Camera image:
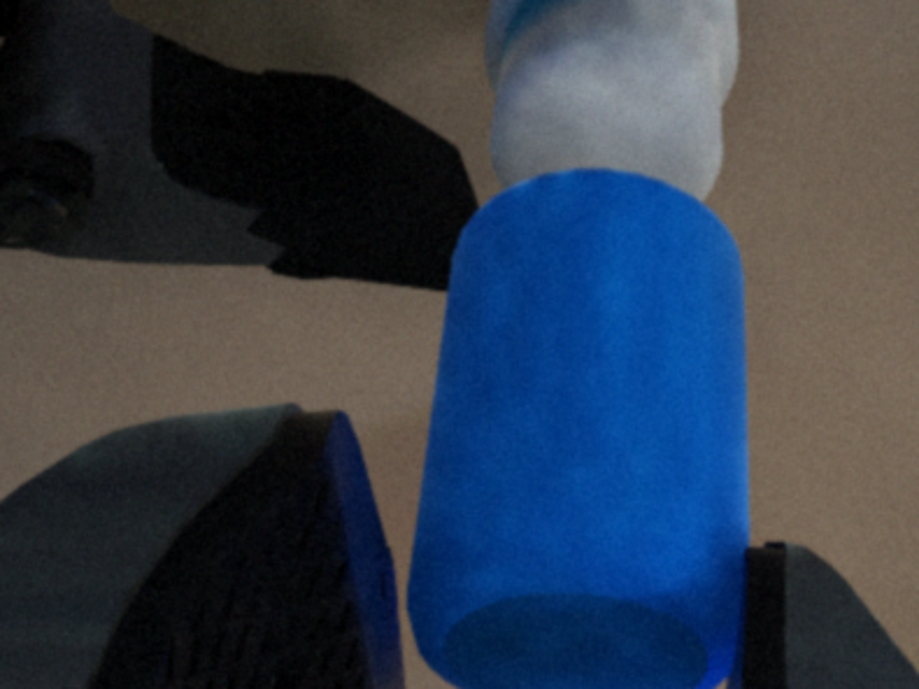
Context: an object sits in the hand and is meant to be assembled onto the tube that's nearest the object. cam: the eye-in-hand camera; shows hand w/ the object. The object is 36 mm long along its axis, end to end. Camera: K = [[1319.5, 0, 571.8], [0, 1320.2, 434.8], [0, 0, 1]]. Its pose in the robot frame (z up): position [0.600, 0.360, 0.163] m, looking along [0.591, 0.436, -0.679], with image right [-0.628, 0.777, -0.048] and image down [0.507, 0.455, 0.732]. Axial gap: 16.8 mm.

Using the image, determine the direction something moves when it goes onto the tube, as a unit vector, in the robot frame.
[0.00, 0.00, -1.00]

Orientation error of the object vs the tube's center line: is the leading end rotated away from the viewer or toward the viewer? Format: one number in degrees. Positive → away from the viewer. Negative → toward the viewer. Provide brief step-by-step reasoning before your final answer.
If it were straight, the object would be seen about 40° from end-on
It's seen about 46° from end-on
Its rear end leans 46 - 40 = 6° away from the viewer, so its leading end points toward the viewer
=> -6

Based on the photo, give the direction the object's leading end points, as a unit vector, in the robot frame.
[-0.08, -0.06, -0.99]

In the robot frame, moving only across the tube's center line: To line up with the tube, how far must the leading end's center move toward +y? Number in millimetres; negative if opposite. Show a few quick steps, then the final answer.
Move to the right ≈ 0.1 mm, along [-0.61, 0.79, 0.00]
Move away from the viewer ≈ -0.4 mm, along [0.79, 0.61, 0.00]
y: 0.1 × 0.79 + -0.4 × 0.61 = -0.2 mm
=> -0.2
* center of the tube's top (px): (605, 158)
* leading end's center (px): (597, 278)
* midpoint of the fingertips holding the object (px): (567, 559)
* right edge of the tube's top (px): (723, 164)
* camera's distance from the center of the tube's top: 12.6 cm
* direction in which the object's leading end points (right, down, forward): [0.05, -0.80, 0.60]
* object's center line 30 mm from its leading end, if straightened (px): (582, 560)
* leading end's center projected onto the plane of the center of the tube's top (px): (603, 161)
